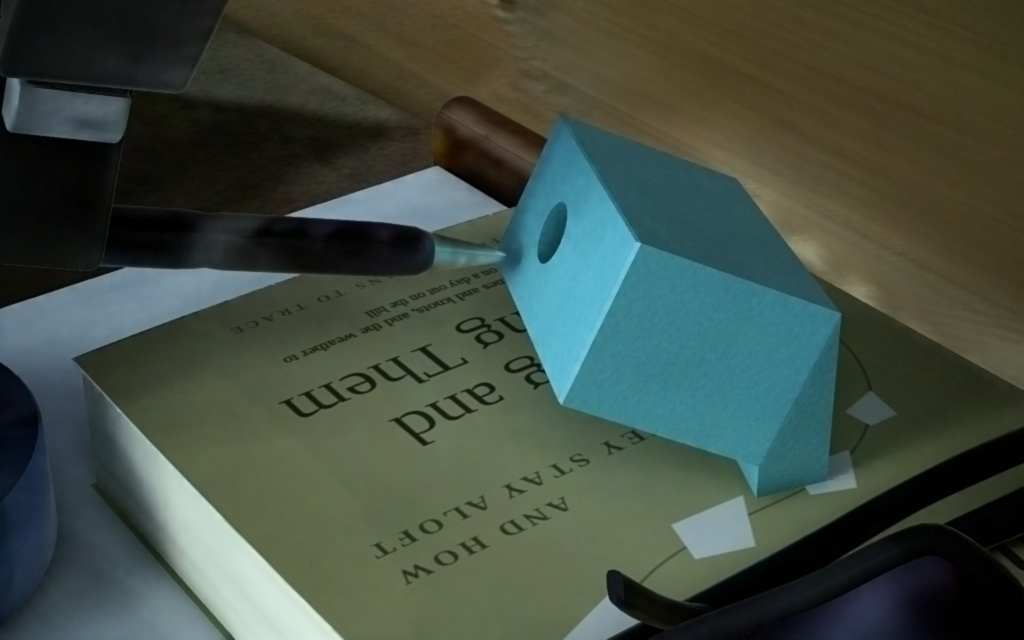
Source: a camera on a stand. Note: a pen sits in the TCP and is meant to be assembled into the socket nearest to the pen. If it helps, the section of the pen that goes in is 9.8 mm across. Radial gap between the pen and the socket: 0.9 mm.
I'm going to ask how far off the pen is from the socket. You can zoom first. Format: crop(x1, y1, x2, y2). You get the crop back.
crop(330, 120, 620, 410)
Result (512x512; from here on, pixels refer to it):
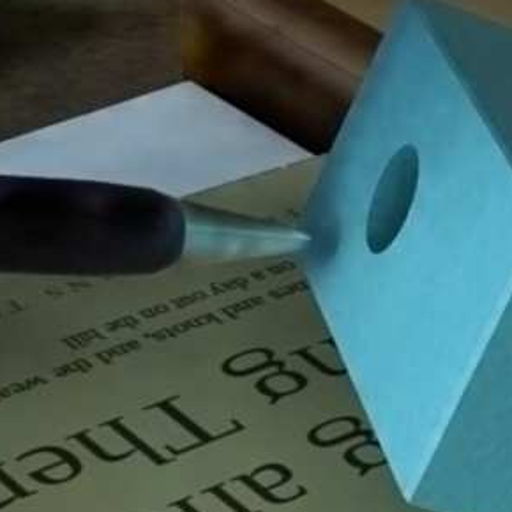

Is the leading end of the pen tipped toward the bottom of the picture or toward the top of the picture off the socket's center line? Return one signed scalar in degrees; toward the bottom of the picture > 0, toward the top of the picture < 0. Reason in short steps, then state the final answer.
Leading end at [312, 240]
20 mm back along its center line: [126, 231]
If it were straight, that would be at [134, 180]
The difference has a component of 50.6 px toward the bottom of the picture
At about 9.95 px/mm, that's 50.6 / 9.95 = 5.1 mm
Its tail end leans asin(5.1 / 20) = 15° that way, so its leading end points toward the top of the picture
So: -15

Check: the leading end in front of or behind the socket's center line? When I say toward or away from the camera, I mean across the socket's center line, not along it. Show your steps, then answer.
Leading end at [312, 240], socket at [392, 199]
Gap along the axis ≈ 3.0 mm
Pushed straight in, it lands at [338, 249]
Its miss has a component of 34.4 px away from the viewer
Scale that way ≈ 3.3 px/mm
Offset = 34.4 / 3.3 = 10.4 mm
So: behind

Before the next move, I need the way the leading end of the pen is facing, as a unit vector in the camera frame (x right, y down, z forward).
[0.93, 0.04, 0.35]

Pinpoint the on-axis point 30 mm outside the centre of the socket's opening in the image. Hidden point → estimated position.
[117, 103]

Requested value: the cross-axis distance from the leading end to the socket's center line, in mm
12.3
